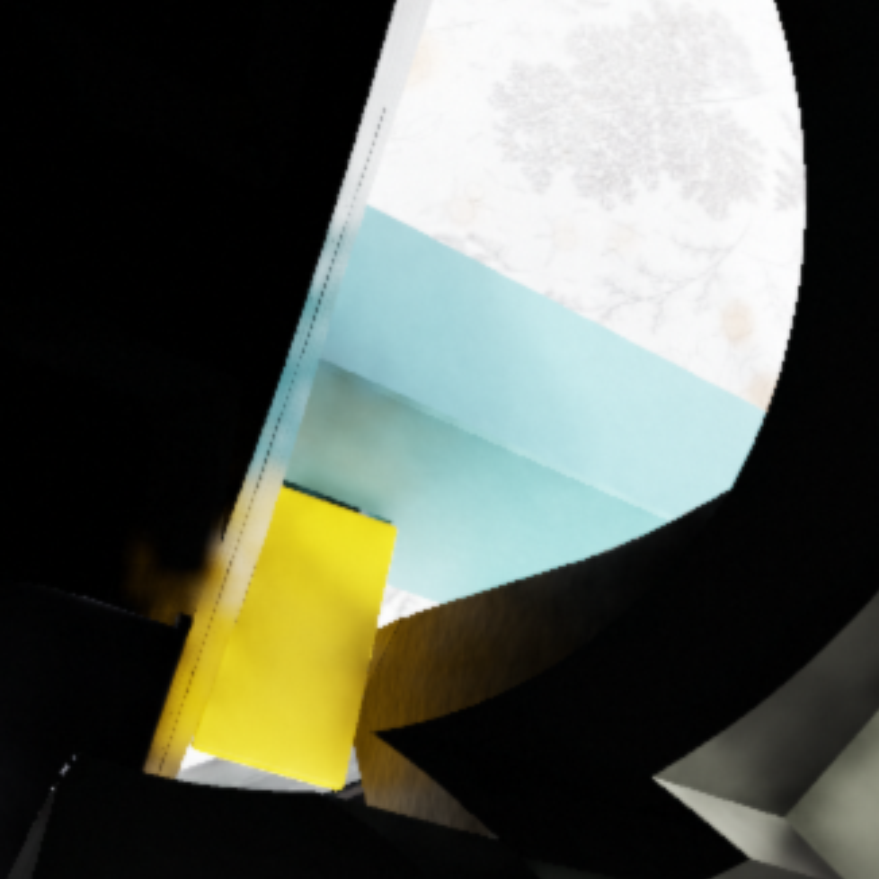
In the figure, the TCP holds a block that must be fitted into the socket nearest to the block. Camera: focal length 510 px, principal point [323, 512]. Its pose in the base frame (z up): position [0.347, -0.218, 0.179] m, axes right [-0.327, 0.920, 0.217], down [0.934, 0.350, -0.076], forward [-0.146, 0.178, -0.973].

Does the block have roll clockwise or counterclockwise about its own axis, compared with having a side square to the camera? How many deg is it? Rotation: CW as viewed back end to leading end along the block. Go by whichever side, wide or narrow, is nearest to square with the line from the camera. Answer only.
8.4 degrees clockwise

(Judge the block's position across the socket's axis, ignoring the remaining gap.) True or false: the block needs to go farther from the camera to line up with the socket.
True

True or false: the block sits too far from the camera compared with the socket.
False

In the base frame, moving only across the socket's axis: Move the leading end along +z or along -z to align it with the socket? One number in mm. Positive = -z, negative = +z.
4.2

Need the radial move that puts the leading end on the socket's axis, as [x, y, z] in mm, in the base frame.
[1.5, -1.2, -4.2]

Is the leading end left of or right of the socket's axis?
right

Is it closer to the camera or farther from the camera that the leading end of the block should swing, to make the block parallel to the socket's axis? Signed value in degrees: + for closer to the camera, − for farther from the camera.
-1.6

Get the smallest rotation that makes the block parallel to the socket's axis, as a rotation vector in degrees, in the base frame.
[0, -2, 0]

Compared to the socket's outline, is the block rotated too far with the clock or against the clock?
against

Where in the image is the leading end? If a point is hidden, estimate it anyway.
[325, 525]

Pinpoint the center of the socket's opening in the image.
[316, 521]

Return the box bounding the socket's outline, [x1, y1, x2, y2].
[250, 475, 393, 557]

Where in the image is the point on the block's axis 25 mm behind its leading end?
[294, 632]

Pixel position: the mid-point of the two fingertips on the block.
[307, 598]

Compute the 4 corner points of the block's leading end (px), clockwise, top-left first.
[279, 483], [399, 525], [362, 560], [261, 525]

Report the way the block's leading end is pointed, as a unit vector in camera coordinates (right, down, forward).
[0.25, -0.87, 0.43]

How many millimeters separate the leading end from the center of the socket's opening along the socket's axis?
2.6 mm

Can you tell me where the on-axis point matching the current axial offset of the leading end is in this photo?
[314, 530]

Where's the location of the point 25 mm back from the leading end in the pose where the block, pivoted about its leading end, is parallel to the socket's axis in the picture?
[296, 632]

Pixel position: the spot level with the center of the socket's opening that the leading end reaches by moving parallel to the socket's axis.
[327, 515]
